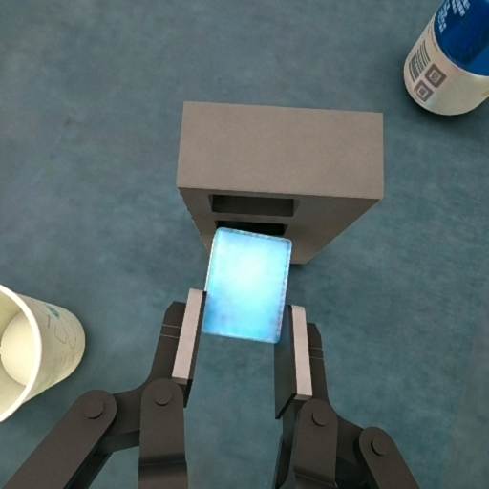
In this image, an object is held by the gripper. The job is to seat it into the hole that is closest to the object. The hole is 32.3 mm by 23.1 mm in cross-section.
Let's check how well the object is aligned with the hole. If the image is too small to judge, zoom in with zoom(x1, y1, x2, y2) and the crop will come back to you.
zoom(170, 170, 350, 350)
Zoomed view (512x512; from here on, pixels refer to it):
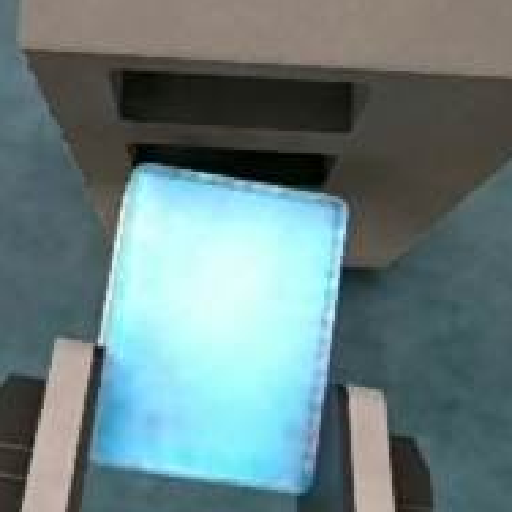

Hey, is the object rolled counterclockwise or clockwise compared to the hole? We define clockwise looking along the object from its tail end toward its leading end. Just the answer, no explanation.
clockwise

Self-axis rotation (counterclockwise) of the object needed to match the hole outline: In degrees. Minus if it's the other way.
7.9

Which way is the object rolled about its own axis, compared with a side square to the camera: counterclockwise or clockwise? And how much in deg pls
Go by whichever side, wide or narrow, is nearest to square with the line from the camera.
7.9° clockwise

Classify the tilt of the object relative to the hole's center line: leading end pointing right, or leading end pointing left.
right

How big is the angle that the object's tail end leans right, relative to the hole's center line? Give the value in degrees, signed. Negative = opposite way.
-5.2

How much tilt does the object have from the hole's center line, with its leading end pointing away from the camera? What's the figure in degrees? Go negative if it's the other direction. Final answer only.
0.2

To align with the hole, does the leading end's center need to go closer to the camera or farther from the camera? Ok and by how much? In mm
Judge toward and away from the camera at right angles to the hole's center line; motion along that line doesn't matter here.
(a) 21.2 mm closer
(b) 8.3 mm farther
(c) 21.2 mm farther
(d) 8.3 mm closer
b

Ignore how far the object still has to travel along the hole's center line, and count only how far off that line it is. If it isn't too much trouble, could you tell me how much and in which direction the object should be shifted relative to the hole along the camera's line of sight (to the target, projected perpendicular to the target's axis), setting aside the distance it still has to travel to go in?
8.3 mm away from the camera

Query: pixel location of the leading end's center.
(232, 192)

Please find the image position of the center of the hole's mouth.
(230, 166)

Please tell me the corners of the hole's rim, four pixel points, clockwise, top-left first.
(125, 142), (339, 154), (322, 187), (134, 176)

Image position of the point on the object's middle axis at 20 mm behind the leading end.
(212, 322)

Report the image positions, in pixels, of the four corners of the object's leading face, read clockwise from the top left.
(136, 158), (351, 196), (314, 221), (125, 188)

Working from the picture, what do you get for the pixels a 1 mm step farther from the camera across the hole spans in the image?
1.4

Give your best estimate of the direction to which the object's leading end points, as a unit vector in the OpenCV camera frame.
[0.15, -0.97, 0.19]

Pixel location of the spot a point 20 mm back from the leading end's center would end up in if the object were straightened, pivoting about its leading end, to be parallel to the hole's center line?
(224, 323)
